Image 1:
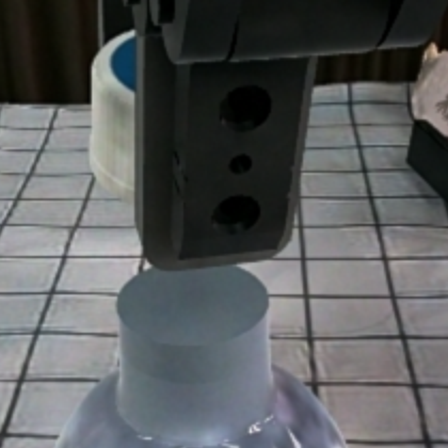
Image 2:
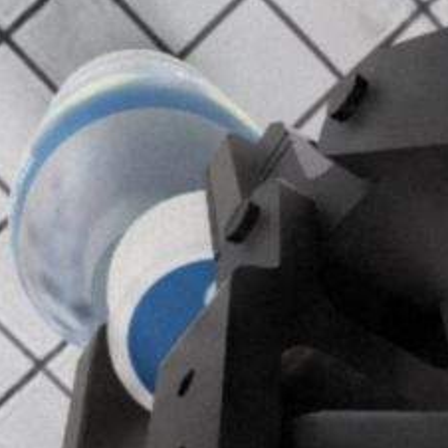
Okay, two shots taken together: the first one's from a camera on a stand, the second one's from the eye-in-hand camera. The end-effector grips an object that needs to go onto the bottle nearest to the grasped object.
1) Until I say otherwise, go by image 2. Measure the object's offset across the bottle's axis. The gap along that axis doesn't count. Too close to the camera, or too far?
Too close.

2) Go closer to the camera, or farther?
Farther.

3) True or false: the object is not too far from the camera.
True

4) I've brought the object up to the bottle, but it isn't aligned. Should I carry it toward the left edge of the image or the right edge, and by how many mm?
The left edge, 7.8 mm

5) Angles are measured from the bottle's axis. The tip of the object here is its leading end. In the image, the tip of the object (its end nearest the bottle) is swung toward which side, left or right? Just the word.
right

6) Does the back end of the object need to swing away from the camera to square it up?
No

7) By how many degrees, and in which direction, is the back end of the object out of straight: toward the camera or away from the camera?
9°, away from the camera

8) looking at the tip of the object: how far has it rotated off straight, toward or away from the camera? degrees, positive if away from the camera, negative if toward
-9°
